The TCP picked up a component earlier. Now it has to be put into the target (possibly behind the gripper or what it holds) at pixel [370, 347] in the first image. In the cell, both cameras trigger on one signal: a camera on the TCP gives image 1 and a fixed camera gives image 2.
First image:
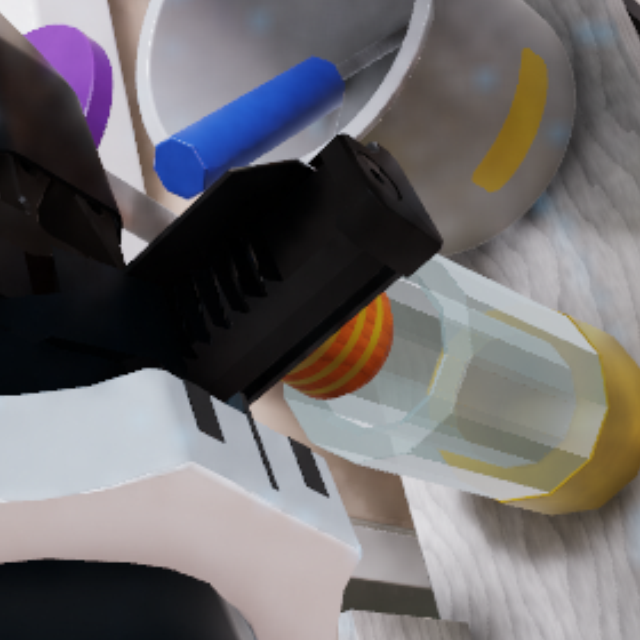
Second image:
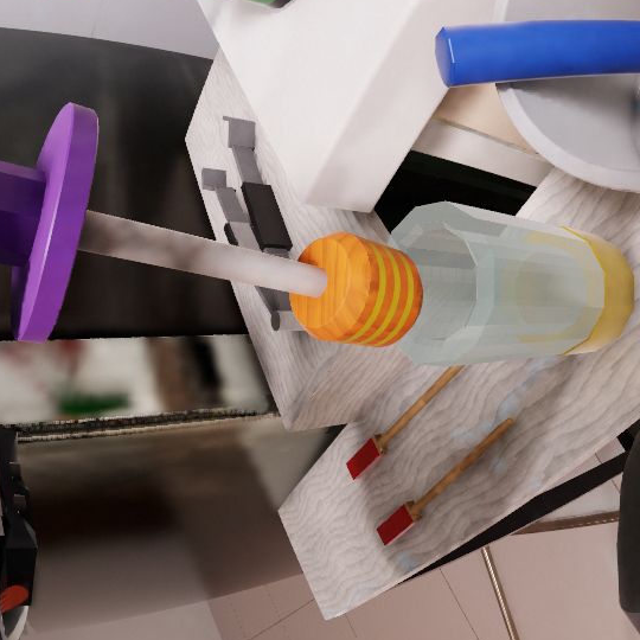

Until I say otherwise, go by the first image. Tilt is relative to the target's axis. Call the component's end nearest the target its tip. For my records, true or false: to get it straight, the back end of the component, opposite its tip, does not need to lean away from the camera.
True
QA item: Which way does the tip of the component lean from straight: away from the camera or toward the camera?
The tip leans 8.0° toward the camera.
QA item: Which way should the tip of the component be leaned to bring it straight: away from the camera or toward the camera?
The tip should be leaned 8.0° away from the camera.
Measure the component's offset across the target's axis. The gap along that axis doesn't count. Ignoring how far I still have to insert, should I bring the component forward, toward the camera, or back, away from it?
I should bring it back.
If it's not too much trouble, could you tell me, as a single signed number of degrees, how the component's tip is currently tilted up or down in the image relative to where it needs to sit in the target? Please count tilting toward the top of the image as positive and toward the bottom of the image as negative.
-8.3°
